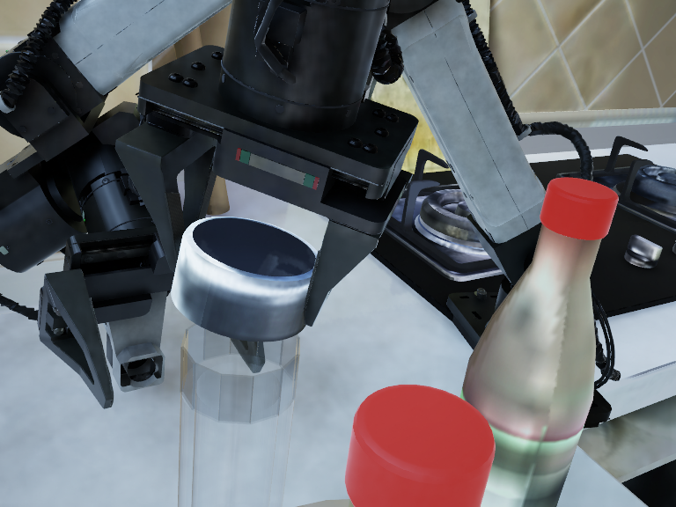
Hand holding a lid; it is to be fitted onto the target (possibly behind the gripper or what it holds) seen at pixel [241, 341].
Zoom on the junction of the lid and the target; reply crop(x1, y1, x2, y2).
crop(110, 220, 340, 450)
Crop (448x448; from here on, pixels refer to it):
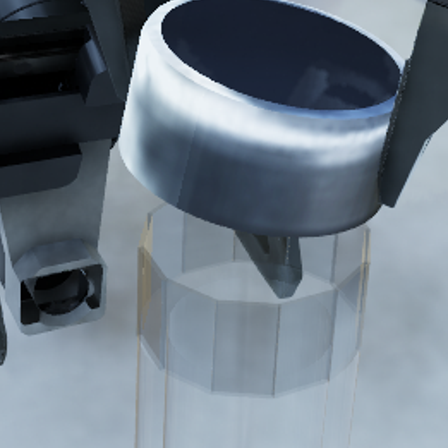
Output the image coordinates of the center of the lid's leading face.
(255, 161)
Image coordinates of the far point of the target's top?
(260, 177)
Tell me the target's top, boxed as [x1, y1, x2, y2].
[138, 177, 371, 306]
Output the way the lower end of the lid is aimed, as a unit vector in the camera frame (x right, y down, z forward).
[-0.27, 0.88, 0.38]
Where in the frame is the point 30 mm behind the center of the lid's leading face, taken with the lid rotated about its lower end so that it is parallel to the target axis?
(261, 51)
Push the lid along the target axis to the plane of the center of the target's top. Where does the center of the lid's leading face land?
(249, 245)
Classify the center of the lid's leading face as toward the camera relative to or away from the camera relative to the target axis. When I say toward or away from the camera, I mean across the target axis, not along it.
Toward
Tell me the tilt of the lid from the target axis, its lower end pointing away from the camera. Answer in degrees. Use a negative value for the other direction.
-1.4
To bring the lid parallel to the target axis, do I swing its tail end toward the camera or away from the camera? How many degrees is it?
Toward, 1.4°
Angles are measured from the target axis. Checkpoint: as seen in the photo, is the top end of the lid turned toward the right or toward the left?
right
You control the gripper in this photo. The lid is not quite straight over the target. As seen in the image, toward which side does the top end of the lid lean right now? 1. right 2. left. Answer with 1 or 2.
1
